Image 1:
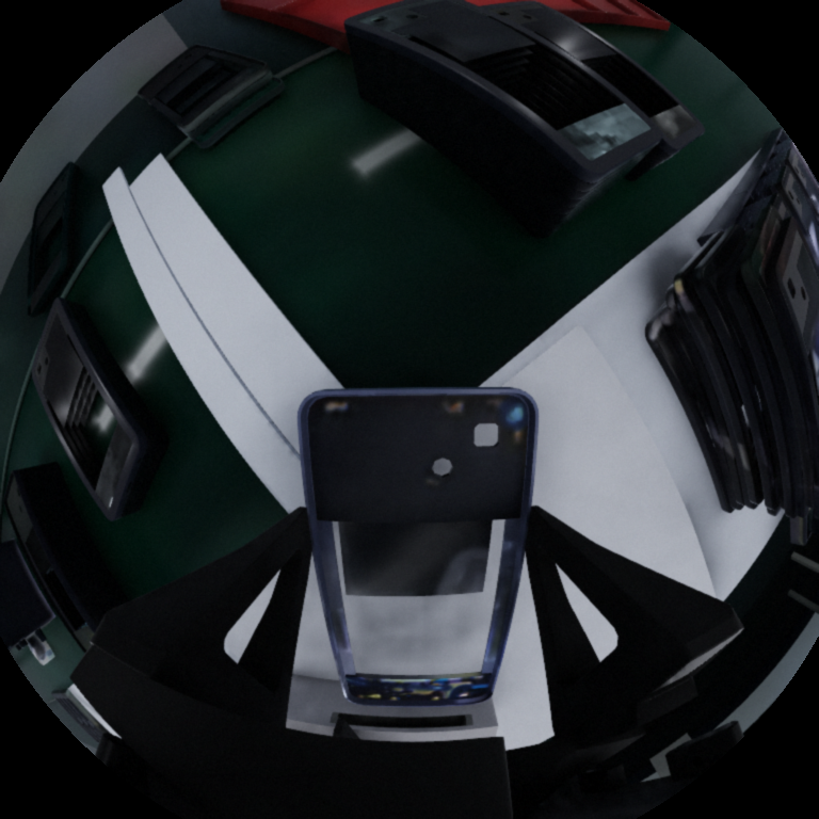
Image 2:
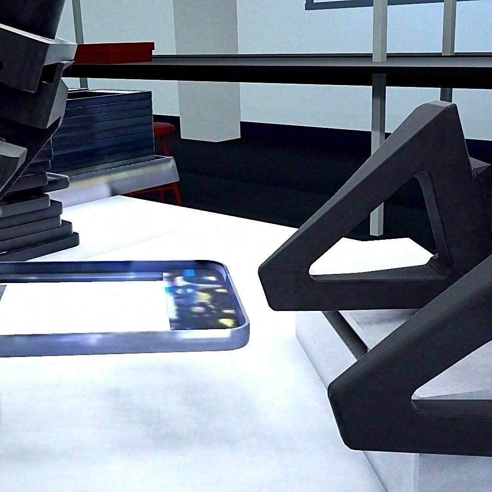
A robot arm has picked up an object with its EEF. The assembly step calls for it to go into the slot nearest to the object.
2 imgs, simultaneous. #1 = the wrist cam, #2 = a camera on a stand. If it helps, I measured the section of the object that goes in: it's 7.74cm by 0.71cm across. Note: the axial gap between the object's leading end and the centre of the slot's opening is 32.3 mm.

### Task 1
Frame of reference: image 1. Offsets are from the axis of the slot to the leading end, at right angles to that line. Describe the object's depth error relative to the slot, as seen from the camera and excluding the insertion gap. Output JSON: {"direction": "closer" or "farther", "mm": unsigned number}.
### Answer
{"direction": "closer", "mm": 5.7}
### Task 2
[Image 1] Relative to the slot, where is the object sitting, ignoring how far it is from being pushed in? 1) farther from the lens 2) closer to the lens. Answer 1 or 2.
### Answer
2
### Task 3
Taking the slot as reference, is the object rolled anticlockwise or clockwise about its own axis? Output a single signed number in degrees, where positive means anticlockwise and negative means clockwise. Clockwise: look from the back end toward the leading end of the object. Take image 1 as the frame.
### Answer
0.4
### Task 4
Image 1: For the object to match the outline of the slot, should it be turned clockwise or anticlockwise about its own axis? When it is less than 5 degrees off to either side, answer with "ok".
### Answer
ok
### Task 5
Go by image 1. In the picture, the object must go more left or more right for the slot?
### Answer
More left
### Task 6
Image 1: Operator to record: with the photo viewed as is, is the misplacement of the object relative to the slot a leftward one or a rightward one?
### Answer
Rightward
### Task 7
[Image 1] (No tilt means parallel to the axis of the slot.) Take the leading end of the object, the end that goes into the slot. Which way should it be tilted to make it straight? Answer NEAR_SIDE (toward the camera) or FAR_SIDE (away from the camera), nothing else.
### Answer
NEAR_SIDE
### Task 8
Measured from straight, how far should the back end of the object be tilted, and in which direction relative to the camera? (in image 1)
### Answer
3.8°, away from the camera
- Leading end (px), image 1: [418, 702]
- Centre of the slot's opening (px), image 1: [400, 722]
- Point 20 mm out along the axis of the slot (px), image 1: [399, 707]
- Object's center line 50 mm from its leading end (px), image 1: [418, 651]
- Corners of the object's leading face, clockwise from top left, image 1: [355, 695], [480, 694], [482, 703], [354, 704]
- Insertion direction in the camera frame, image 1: [0.03, 1.00, 0.07]
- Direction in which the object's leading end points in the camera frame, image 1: [0.01, 0.99, 0.13]
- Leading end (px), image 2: [237, 298]
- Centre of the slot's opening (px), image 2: [331, 313]
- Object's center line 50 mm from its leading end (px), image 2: [97, 301]
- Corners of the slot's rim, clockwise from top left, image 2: [304, 268], [367, 347], [367, 373], [304, 288]
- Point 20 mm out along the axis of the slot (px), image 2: [276, 319]
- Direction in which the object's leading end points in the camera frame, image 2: [0.99, -0.01, 0.15]
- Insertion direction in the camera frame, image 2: [0.99, -0.08, 0.15]
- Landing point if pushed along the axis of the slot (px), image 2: [323, 290]
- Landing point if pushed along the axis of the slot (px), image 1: [419, 728]
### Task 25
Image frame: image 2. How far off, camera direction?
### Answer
8.5 mm too far from the camera.
